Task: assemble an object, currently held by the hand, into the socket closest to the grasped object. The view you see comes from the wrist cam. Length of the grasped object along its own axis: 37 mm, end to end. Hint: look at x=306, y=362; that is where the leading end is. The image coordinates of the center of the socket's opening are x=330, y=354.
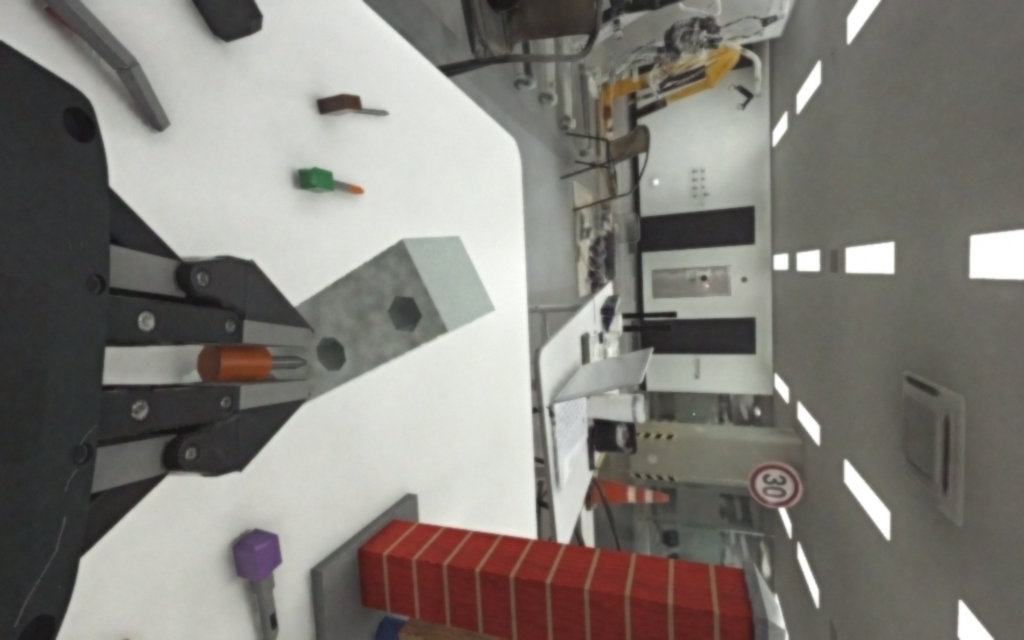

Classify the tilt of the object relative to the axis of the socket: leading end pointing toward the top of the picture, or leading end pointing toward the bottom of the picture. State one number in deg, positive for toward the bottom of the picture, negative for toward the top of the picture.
16

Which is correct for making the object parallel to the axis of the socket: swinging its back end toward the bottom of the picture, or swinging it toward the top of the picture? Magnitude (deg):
Down, 16 degrees

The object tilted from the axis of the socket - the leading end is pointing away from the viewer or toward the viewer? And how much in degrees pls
Toward, 1 degree

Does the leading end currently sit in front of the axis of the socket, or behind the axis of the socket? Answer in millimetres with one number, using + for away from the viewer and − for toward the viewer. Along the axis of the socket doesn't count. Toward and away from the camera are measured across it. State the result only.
9.4

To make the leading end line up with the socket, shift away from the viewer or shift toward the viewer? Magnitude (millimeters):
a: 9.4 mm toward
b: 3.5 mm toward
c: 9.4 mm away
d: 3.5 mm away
a
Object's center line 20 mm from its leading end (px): x=258, y=363
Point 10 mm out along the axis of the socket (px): x=311, y=361
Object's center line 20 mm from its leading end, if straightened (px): x=263, y=377
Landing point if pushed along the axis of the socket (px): x=313, y=359
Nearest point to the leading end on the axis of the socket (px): x=323, y=356
